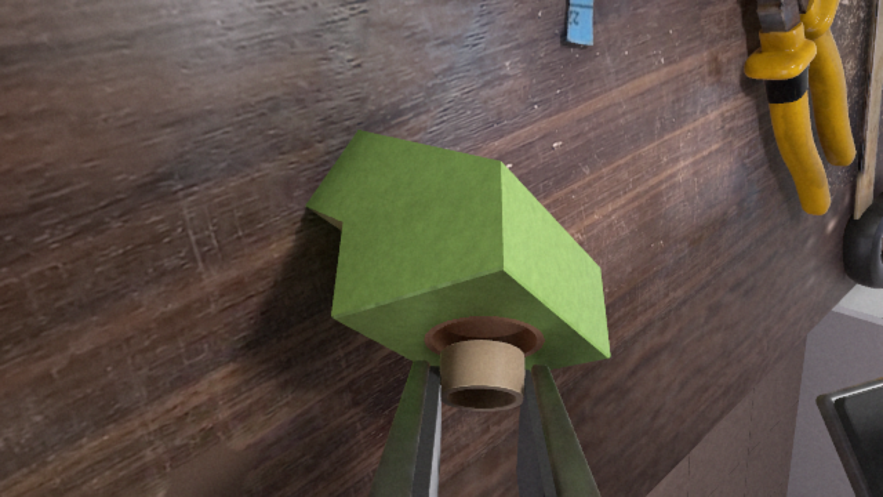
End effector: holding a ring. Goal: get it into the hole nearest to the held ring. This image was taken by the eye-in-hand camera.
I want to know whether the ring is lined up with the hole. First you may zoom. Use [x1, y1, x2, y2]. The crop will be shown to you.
[360, 240, 580, 460]
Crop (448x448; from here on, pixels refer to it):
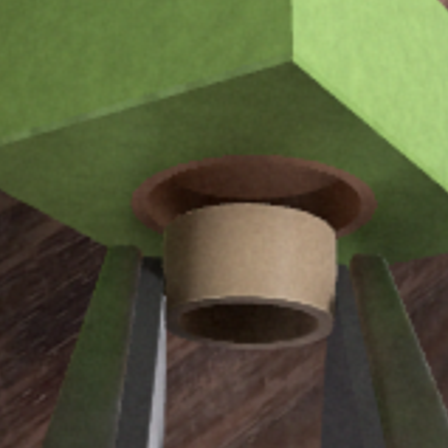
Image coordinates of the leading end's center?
[249, 234]
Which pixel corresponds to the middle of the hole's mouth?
[253, 207]
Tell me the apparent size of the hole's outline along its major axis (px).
215 px
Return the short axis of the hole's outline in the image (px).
84 px
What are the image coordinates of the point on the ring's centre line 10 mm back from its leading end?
[248, 316]
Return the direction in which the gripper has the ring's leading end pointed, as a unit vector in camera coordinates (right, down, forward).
[0.04, -0.87, 0.49]
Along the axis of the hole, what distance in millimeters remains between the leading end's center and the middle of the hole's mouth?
2.9 mm
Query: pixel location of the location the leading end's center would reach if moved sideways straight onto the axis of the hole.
[253, 229]
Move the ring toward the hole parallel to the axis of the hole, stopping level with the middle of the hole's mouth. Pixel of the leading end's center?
[249, 212]
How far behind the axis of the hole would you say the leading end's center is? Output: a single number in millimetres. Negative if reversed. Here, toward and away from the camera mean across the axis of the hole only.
1.6
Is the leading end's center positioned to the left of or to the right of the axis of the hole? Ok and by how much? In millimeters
left, 0.5 mm
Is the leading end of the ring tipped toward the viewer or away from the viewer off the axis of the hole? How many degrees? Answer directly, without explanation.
toward, 1°
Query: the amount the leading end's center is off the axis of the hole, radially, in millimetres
1.7 mm
